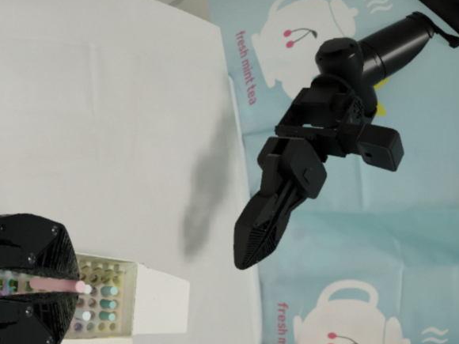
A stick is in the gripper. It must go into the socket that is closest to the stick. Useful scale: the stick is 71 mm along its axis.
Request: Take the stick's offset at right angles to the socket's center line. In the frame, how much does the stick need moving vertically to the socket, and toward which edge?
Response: 2 mm, toward the bottom edge
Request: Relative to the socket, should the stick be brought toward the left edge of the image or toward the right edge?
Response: It should be brought toward the right edge.
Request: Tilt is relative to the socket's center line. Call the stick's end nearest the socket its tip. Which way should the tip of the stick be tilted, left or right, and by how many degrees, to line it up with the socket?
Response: Right, 9.2 degrees
